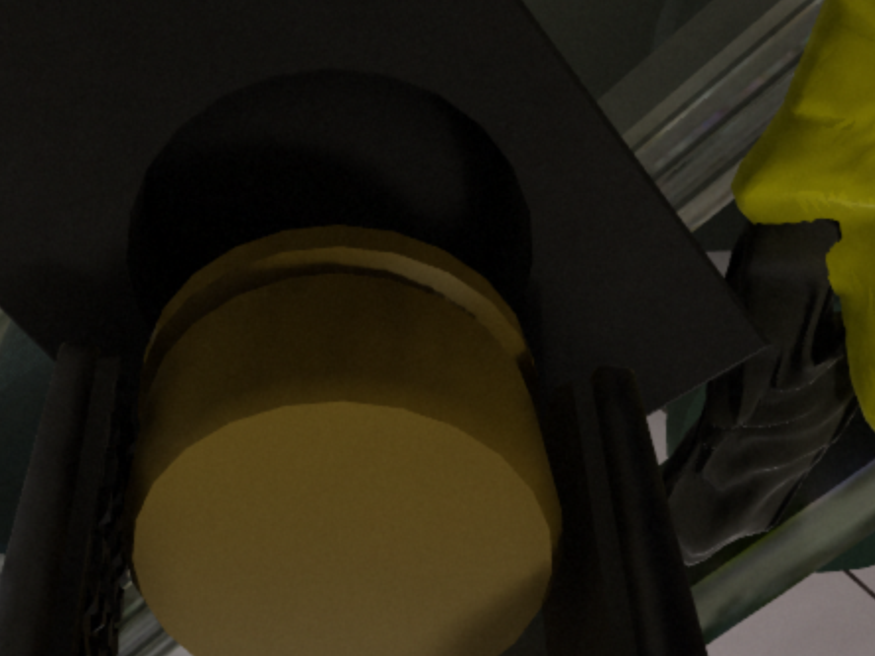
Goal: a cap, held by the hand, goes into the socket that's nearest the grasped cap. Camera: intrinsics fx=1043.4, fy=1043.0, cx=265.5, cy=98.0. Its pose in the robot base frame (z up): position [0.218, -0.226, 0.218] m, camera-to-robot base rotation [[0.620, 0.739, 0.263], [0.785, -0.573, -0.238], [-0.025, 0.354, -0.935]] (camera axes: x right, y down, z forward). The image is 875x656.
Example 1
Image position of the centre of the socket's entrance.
(328,259)
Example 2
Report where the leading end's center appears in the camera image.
(336,391)
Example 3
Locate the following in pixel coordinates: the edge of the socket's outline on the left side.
(127,270)
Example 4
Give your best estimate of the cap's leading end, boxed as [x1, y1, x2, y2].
[143, 224, 533, 534]
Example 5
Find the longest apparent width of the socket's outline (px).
407 px
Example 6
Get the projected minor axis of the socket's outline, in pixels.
357 px
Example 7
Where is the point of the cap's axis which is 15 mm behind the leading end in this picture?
(338,488)
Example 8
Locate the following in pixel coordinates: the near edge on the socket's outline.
(316,68)
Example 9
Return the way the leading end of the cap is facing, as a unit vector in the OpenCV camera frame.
[0.05, -0.42, 0.91]
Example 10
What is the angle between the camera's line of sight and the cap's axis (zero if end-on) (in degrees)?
41°
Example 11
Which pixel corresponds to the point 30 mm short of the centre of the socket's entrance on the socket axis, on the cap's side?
(339,425)
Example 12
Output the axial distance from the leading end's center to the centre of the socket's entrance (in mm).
5.3 mm
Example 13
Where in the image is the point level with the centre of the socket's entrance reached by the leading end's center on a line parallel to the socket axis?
(334,364)
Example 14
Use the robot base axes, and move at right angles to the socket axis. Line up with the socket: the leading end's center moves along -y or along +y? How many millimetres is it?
+y, 8.2 mm
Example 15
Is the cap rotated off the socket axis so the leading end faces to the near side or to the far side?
near side
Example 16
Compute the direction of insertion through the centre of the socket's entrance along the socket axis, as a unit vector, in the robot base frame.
[0.00, 0.00, -1.00]
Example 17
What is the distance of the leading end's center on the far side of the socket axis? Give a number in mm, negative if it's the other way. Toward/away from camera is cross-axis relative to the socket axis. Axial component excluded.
14.6
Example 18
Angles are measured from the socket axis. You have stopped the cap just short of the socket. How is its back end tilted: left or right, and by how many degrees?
Left, 2°
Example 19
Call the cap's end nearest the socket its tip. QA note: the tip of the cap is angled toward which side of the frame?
Right
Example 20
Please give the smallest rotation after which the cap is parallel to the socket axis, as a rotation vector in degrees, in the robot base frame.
[-4, -2, 0]
